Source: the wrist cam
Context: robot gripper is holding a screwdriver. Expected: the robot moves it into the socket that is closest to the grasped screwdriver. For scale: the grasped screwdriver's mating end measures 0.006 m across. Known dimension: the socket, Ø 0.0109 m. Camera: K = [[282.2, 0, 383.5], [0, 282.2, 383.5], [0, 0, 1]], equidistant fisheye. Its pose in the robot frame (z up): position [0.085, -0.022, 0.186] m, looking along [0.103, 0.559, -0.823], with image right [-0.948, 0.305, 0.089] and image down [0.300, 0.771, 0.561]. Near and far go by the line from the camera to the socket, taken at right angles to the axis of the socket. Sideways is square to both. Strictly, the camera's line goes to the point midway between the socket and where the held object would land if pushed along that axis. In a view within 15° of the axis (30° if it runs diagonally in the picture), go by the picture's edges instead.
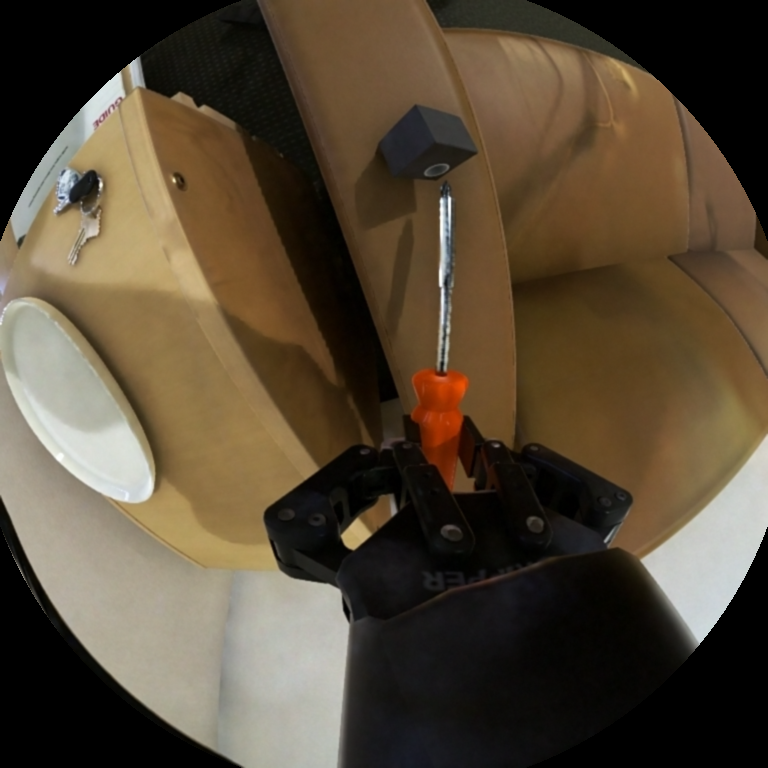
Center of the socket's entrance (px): [436, 170]
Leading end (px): [446, 180]
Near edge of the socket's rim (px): [434, 166]
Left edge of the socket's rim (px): [426, 173]
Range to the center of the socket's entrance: 15.2 cm
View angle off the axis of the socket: 66 degrees
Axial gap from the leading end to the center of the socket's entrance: 4.1 mm
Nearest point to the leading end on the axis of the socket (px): [439, 177]
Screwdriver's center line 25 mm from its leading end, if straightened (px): [463, 222]
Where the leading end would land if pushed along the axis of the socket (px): [443, 173]
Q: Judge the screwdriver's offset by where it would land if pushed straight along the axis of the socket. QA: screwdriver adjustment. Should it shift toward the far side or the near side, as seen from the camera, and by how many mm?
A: Near side, 7.3 mm
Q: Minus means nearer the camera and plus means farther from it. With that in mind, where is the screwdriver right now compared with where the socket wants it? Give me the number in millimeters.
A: +7.3 mm
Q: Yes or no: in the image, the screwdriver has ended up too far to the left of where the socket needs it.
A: No
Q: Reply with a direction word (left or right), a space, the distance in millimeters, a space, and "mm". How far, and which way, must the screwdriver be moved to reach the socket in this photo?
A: left 2.3 mm
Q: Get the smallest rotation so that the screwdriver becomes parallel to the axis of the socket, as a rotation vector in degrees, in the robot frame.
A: [5, -7, 18]
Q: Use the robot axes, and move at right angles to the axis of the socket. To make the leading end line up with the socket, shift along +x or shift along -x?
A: +x
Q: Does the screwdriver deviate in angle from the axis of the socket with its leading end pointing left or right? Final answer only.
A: Right
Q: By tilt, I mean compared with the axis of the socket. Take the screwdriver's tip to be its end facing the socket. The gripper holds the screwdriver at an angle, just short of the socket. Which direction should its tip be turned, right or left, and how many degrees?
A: Left, 20 degrees
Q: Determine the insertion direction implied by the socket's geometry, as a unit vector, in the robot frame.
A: [0.00, -0.94, -0.35]
